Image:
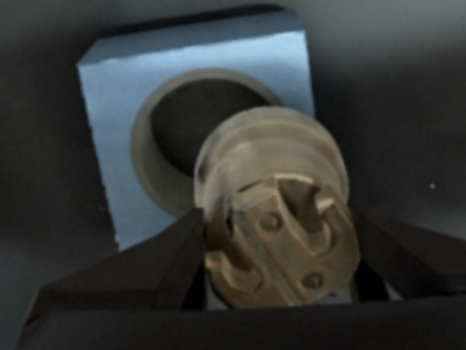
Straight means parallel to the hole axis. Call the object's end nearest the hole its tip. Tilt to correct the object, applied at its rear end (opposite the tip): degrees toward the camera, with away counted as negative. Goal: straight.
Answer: 3°
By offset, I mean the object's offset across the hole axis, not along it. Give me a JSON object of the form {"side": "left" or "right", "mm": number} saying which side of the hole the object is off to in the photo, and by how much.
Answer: {"side": "right", "mm": 15}
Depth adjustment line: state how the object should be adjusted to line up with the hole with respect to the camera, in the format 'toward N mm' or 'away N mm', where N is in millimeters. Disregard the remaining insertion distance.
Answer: toward 4 mm
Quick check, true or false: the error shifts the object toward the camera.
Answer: False
